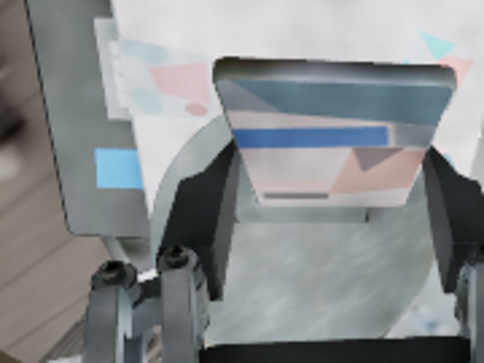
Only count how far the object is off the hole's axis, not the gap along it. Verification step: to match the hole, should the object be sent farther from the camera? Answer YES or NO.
YES

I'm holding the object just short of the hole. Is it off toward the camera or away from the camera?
It's off toward the camera.

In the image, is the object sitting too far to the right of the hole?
Yes

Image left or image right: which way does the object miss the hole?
Image right

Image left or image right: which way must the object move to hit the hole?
Image left

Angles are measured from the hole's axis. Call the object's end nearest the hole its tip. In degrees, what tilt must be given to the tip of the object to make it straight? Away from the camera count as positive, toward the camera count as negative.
-1.5°

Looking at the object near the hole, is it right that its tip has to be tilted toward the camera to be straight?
Yes
